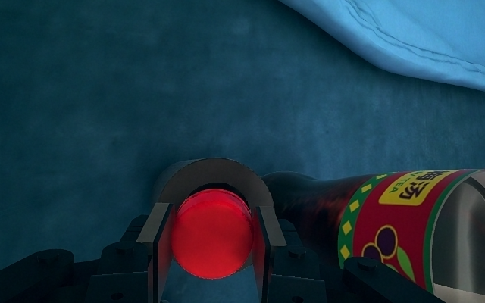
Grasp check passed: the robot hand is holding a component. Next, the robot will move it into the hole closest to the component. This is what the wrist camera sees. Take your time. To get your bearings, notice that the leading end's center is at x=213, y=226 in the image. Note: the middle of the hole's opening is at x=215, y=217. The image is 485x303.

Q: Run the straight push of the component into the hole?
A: No. Swing the component's back end 10° up in the image, pivoting on its leading end. Then slide it straight in.
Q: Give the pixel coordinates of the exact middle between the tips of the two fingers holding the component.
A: x=213, y=234
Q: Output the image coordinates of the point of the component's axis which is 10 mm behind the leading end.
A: x=213, y=235
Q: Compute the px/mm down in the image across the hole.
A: 2.2
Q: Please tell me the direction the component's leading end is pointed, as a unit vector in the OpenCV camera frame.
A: [-0.06, -0.16, 0.98]
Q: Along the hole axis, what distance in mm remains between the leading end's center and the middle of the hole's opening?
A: Hard to tell from nearly end-on: probably 7 to 26 mm. A side view would settle it.
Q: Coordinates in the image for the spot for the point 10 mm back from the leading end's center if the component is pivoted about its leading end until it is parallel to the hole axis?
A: x=213, y=231
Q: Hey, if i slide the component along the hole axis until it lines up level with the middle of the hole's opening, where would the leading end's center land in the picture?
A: x=215, y=218
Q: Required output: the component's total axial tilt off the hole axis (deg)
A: 10
